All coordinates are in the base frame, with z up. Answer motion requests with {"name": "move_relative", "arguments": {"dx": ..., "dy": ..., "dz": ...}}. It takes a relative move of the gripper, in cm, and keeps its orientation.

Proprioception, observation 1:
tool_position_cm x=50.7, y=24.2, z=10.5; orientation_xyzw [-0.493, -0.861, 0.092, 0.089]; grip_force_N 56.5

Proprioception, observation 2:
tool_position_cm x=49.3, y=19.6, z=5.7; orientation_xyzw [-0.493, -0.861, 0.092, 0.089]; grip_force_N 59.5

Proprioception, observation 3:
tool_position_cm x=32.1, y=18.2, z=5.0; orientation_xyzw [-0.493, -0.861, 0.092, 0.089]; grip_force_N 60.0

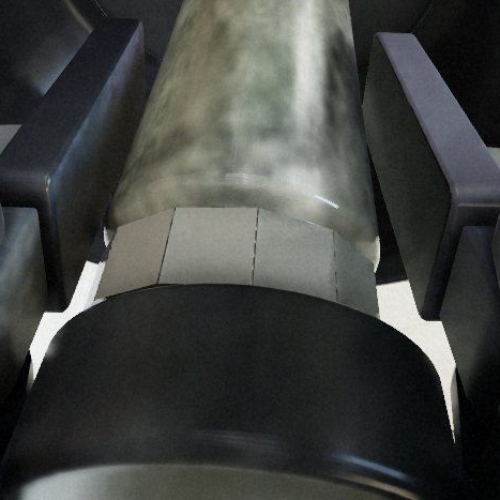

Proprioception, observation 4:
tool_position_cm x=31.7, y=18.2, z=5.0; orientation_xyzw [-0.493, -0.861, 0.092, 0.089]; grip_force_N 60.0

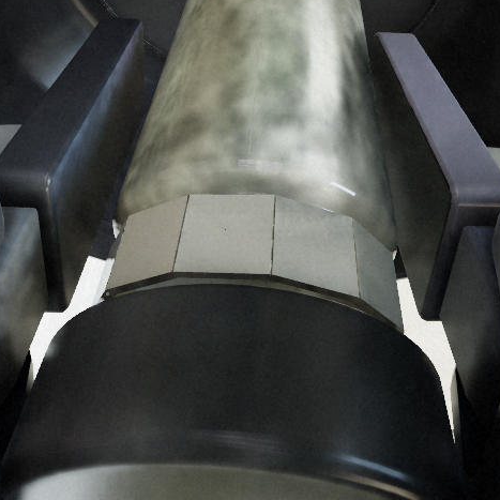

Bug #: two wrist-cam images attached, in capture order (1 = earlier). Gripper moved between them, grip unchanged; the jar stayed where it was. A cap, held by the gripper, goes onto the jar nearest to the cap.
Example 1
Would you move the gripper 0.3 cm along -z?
{"name": "move_relative", "arguments": {"dx": 0.0, "dy": 0.0, "dz": -0.3}}
